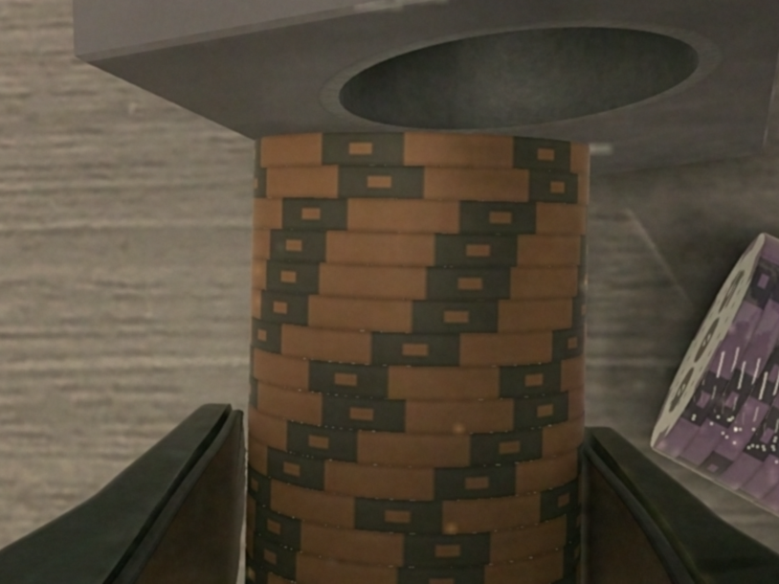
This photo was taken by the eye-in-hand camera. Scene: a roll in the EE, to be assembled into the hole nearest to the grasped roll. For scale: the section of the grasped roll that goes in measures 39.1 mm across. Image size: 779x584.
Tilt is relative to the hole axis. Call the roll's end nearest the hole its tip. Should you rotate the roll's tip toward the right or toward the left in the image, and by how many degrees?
Toward the left, 6°
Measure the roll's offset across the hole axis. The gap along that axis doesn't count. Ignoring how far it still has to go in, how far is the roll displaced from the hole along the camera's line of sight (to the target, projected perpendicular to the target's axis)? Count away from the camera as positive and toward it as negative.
-3 mm
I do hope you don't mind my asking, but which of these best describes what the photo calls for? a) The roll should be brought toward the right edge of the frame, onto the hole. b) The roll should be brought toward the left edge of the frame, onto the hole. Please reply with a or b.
a
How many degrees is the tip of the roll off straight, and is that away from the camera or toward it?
8°, toward the camera
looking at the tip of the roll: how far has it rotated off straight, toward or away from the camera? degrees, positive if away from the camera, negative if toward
-8°
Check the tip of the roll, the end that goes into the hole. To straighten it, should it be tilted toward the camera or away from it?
Away from it
